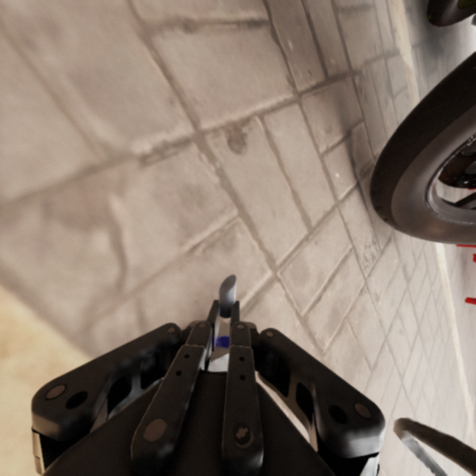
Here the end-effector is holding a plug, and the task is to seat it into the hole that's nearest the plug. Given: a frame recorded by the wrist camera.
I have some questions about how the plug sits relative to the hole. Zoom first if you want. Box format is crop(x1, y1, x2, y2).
crop(170, 270, 280, 380)
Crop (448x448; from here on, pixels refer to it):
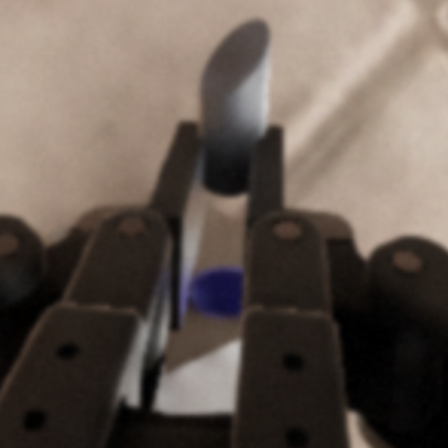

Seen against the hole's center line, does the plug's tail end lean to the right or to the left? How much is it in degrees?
0°

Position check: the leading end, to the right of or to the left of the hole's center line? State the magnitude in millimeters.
0.5 mm left

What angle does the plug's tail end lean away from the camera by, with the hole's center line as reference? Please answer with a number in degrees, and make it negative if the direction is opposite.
-10

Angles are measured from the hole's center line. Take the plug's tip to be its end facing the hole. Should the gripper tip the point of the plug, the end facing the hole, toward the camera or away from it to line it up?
Toward the camera
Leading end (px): (229, 181)
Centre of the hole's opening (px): (226, 291)
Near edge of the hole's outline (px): (225, 314)
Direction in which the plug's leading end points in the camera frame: [-0.05, 0.99, 0.16]
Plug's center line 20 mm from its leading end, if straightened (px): (233, 91)
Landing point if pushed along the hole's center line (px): (224, 286)
